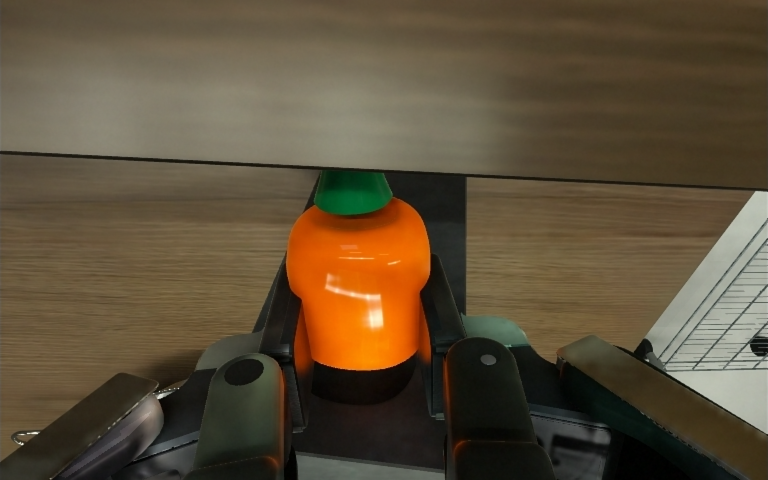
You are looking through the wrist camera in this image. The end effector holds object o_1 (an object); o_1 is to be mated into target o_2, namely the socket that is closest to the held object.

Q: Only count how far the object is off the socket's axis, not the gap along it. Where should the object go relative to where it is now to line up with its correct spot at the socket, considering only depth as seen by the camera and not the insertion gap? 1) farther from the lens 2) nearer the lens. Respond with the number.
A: 1
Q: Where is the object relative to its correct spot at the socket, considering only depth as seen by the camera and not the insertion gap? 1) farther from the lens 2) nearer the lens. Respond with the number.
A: 2
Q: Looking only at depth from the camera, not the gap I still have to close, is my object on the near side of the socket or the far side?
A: It's on the near side.
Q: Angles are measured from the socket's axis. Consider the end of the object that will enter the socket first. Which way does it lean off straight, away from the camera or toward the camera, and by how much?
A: Toward the camera, 12°
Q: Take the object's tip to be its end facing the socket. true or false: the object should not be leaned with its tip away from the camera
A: false
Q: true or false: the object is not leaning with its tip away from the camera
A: true
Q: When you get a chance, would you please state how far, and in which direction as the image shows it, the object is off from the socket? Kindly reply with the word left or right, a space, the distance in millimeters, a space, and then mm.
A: right 2.4 mm
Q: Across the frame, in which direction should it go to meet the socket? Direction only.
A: left
